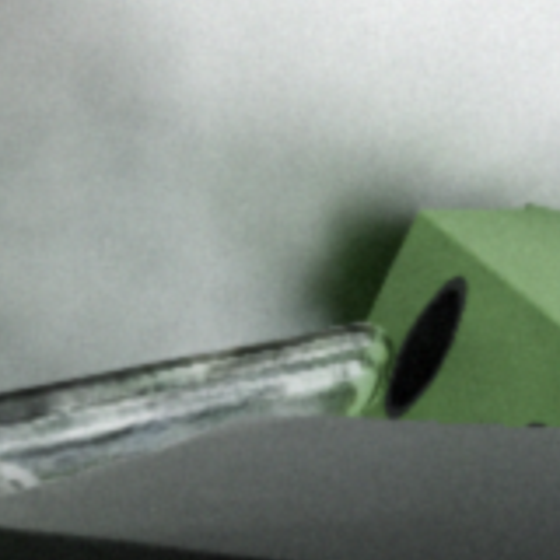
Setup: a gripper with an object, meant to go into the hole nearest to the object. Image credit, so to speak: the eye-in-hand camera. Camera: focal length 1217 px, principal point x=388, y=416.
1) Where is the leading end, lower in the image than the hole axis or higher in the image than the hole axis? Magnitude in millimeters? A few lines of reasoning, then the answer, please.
Leading end at x=381, y=383, hole at x=424, y=350
Gap along the axis ≈ 16.4 mm
Pushed straight in, it lands at x=448, y=371
Its miss has a component of 25.0 px down in the image
Scale that way ≈ 6.36 px/mm
Offset = 25.0 / 6.36 = 3.9 mm
Answer: Lower, 3.9 mm
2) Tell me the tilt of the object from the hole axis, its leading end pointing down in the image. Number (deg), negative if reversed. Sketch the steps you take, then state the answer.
Leading end at x=381, y=383
50 mm back along its center line: x=105, y=424
If it were straight, that would be at x=104, y=434
The difference has a component of 9.1 px up in the image
At about 8.72 px/mm, that's 9.1 / 8.72 = 1.0 mm
Its tail end leans asin(1.0 / 50) = 1° that way, so its leading end points down in the image
Answer: 1
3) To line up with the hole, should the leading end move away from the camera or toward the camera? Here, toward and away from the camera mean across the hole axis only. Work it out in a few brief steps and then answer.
Leading end at x=381, y=383, hole at x=424, y=350
Gap along the axis ≈ 16.4 mm
Pushed straight in, it lands at x=448, y=371
Its miss has a component of 20.4 px toward the camera
Scale that way ≈ 5.03 px/mm
Offset = 20.4 / 5.03 = 4.1 mm
Answer: Away
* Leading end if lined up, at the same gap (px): x=356, y=360
